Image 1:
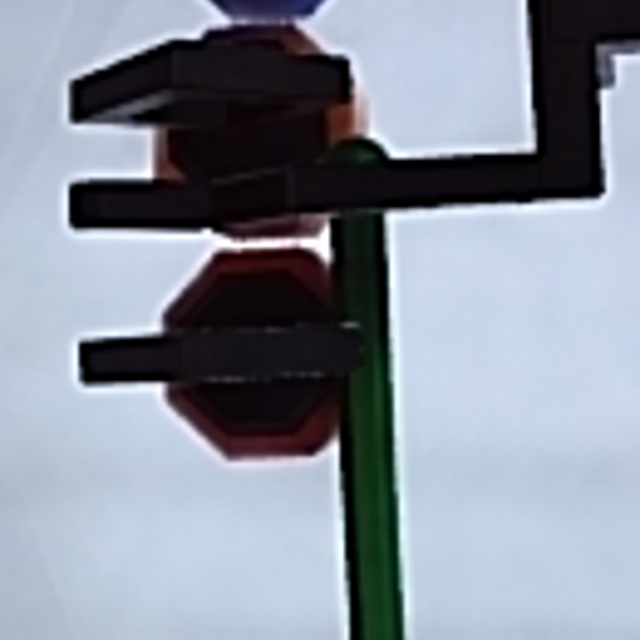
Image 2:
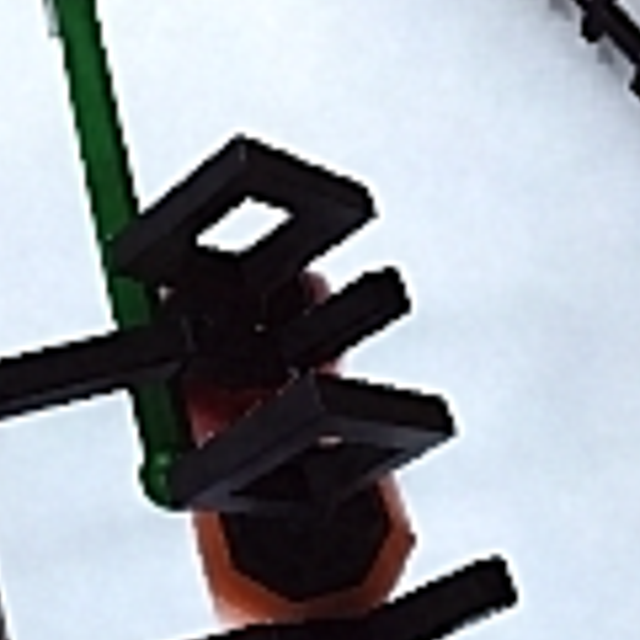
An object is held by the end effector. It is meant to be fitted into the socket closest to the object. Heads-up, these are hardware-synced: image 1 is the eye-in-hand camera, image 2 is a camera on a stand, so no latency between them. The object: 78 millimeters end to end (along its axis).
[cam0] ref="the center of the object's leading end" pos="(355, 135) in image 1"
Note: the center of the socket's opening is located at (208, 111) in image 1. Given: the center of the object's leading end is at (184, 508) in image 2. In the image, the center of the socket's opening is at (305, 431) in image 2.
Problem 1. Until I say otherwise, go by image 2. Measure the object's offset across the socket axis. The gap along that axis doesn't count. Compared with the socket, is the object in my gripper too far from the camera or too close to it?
It's too far from the camera.
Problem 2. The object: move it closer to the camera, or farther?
Closer
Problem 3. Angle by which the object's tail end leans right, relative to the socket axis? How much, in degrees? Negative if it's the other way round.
+1
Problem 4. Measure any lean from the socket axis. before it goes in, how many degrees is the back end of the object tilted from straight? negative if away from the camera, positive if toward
-4°
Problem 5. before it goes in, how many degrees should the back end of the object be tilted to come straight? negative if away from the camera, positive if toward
+4°
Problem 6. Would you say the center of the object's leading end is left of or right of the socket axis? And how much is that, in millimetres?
Left, 9.3 mm
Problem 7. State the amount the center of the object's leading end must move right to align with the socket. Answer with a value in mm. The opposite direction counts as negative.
+9.3
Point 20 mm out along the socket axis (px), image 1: (222, 421)
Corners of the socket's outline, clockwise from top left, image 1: (120, 119), (188, 96), (299, 105), (227, 125)
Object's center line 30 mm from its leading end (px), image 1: (372, 550)
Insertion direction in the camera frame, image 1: [-0.05, -1.00, -0.02]
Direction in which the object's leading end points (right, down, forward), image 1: [-0.03, -1.00, -0.08]
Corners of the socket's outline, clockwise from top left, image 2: (214, 454), (308, 393), (393, 408), (302, 464)
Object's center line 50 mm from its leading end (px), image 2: (77, 20)
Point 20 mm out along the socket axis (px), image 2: (228, 180)
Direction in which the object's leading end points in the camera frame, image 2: [0.31, 0.83, -0.47]
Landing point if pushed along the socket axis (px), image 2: (186, 516)
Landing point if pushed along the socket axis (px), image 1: (355, 126)
